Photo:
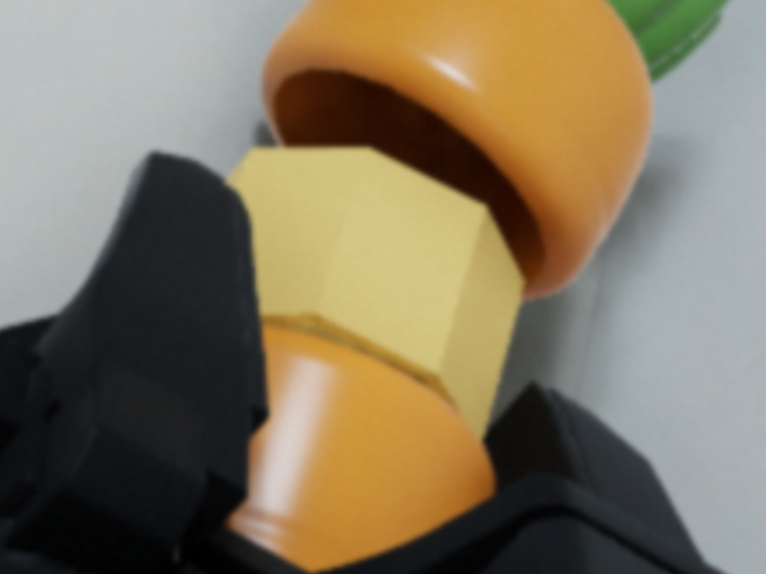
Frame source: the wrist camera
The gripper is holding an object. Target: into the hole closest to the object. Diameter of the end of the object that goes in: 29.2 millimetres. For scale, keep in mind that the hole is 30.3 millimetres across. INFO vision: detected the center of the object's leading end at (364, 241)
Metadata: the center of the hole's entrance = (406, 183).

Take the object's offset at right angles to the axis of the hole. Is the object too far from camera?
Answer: Yes
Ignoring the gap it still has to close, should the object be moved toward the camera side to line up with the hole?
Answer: Yes
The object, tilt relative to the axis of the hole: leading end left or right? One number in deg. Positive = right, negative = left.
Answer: -16
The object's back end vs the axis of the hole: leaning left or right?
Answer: right
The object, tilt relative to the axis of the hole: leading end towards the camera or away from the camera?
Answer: away
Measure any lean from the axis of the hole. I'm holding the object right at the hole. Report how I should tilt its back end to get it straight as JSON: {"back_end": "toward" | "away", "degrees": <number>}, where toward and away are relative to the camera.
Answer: {"back_end": "away", "degrees": 9}
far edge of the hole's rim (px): (366, 236)
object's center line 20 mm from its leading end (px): (304, 422)
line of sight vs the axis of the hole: 64°
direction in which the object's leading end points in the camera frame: [0.26, -0.77, 0.59]
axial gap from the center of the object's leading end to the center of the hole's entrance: 5.6 mm
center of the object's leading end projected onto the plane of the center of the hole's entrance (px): (396, 199)
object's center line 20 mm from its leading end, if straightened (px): (243, 402)
